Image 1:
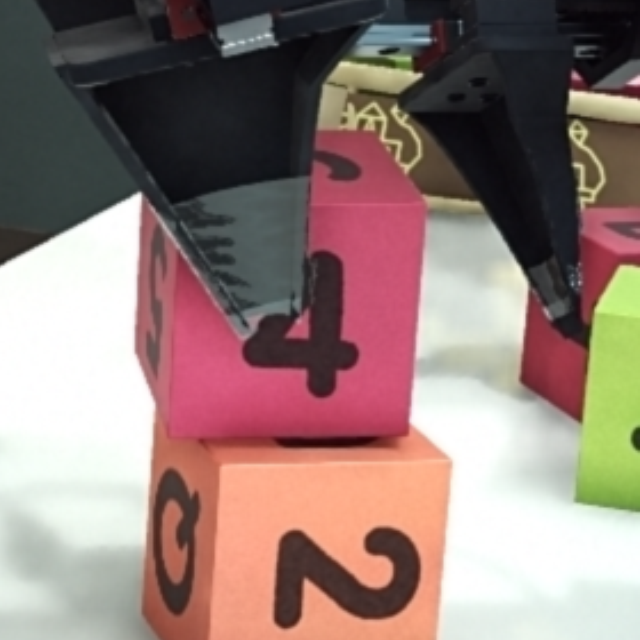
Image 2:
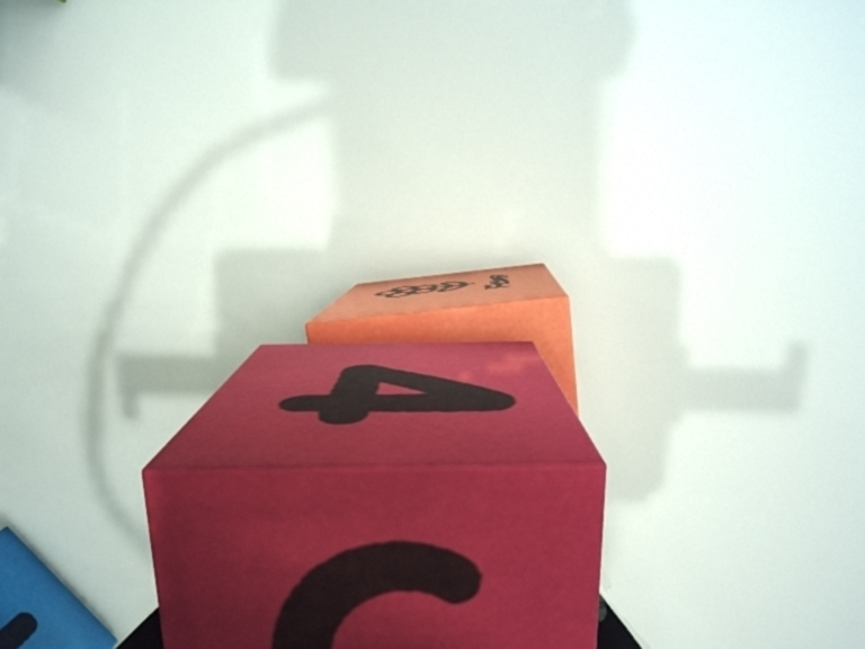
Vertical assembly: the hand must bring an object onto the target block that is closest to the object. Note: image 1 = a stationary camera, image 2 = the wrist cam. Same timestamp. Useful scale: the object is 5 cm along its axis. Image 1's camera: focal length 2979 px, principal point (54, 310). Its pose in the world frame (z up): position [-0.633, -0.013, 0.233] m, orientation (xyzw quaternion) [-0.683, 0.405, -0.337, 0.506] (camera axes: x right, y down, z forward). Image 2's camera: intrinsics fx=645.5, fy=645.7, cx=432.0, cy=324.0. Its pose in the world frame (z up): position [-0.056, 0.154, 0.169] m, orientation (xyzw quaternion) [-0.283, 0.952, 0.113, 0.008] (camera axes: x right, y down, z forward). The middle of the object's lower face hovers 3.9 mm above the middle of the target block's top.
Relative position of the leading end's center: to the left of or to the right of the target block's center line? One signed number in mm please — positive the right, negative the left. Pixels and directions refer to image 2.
-7.9

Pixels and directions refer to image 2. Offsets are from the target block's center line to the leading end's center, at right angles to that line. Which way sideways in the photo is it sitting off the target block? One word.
left

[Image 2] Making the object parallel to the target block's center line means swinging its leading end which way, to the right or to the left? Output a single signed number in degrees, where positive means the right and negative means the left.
5

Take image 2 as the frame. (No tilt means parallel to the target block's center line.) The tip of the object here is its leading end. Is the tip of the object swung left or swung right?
It's swung left.

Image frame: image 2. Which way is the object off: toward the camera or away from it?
Away from the camera, 7.4 mm.

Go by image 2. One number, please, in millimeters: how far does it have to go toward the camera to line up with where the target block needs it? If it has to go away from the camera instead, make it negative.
+7.4 mm

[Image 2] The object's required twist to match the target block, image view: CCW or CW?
CCW

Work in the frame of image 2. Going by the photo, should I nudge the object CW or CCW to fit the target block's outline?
Nudge it 7° CCW.

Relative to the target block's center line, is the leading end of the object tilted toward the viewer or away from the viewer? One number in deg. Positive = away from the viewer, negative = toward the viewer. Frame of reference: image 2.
0

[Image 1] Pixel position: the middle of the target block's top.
(300, 424)

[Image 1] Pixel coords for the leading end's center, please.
(267, 392)

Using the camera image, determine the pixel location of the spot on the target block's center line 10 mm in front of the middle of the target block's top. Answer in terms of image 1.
(303, 378)

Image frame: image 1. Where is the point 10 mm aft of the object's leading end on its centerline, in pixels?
(269, 348)

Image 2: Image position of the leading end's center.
(399, 467)

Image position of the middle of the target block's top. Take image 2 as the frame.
(449, 433)

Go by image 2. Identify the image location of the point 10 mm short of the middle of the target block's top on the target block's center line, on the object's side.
(446, 454)

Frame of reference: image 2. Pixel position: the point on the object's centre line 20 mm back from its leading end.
(394, 523)

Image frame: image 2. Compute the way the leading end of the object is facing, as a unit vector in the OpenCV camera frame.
[-0.01, -0.24, 0.97]

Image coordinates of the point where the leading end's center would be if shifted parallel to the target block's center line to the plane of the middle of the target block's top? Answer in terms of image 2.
(402, 458)

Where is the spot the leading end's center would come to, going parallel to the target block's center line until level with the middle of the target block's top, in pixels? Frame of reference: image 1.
(265, 410)
